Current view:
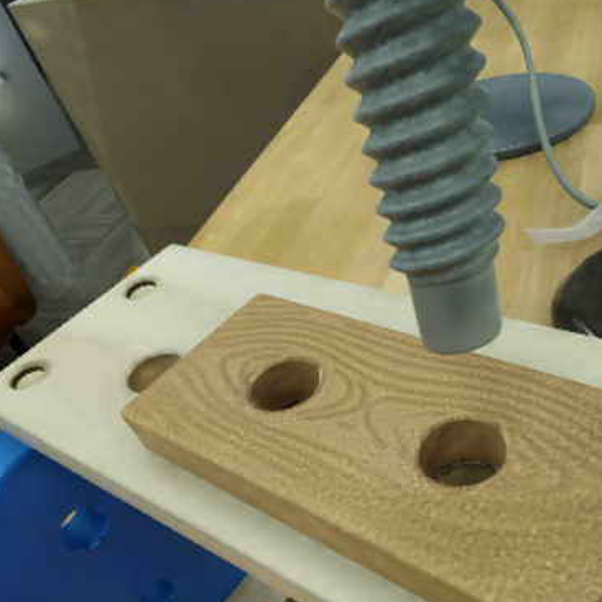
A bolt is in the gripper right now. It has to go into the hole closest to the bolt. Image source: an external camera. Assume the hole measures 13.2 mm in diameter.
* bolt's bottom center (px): x=462, y=337
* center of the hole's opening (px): x=462, y=449
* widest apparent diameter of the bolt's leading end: 82 px
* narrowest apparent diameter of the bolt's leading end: 34 px
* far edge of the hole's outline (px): x=458, y=417
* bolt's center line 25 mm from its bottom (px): x=408, y=39
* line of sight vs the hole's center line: 42°
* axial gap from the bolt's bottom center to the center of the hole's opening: 25 mm
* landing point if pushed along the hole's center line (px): x=477, y=486
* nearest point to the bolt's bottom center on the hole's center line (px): x=442, y=300
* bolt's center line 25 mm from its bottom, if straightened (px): x=432, y=46
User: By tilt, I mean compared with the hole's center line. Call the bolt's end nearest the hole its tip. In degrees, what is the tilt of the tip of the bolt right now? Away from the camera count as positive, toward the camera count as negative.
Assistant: -13°
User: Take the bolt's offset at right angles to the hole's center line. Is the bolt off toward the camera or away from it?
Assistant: toward
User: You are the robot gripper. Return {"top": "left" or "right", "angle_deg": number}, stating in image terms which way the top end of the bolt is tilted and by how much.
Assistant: {"top": "left", "angle_deg": 4}
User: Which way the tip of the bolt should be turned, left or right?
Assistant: It should be turned to the left.
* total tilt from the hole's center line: 13°
